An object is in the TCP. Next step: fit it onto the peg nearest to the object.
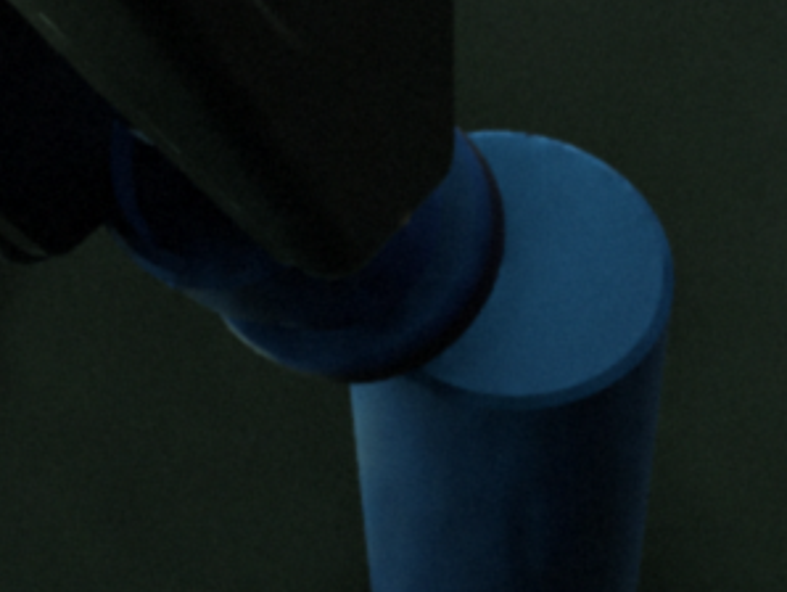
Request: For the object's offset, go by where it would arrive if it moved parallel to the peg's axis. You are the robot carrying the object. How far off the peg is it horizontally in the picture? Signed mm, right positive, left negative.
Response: -6.5 mm
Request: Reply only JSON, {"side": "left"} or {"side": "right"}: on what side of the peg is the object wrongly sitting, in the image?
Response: {"side": "left"}
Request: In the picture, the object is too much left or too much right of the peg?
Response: Too much left
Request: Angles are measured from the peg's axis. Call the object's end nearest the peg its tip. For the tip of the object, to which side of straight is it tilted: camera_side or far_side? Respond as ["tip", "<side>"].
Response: ["tip", "far_side"]
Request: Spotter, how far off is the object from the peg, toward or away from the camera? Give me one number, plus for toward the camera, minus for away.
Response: +3.1 mm
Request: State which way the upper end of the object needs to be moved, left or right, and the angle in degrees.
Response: Right, 21 degrees
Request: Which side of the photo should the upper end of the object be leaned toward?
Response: The right.
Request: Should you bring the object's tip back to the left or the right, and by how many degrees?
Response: The left, 21°
